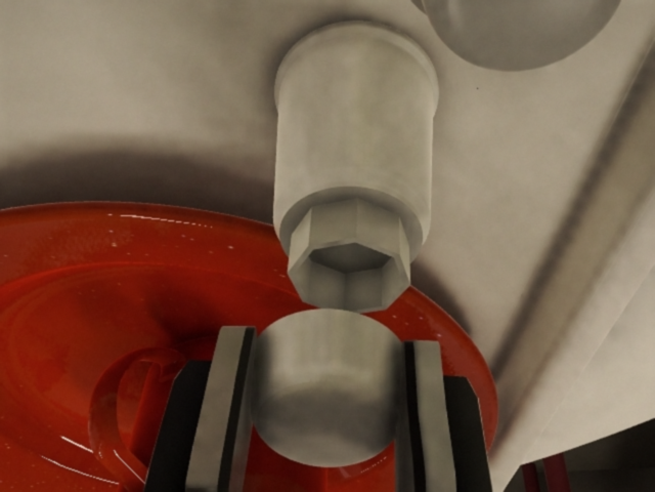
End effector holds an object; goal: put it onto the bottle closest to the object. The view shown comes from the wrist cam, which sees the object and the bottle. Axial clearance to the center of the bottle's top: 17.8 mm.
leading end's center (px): (329, 365)
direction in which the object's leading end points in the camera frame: [0.04, -0.63, 0.77]
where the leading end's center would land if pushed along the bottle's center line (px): (332, 296)
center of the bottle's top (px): (349, 279)
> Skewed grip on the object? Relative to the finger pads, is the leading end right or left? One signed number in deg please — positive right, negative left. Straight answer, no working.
0
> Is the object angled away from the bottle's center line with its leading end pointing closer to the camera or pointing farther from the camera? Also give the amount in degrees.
9 deg farther
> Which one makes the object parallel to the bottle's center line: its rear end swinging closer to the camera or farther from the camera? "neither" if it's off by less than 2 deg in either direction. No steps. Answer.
farther
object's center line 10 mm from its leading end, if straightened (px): (326, 409)
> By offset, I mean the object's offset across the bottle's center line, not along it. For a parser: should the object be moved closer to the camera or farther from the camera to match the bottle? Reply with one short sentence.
It should be moved closer to the camera.
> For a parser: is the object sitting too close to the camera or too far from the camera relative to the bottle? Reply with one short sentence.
It is too far from the camera.
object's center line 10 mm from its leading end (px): (326, 405)
